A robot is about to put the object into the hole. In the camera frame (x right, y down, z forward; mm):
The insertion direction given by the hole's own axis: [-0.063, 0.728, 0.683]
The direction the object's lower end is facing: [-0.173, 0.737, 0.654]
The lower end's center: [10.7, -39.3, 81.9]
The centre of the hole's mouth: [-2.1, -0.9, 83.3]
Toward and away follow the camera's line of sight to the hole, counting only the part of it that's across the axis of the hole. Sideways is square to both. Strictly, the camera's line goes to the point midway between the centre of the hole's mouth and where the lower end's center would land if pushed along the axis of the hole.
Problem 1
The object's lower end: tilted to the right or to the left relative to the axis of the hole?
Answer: Left

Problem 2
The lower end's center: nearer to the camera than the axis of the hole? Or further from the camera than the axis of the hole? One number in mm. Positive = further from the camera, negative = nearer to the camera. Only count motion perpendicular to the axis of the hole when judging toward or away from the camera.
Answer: 26.2

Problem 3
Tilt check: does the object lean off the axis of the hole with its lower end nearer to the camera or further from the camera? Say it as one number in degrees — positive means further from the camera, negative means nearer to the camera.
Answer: -2

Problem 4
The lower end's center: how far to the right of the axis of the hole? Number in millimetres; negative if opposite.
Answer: 8.6
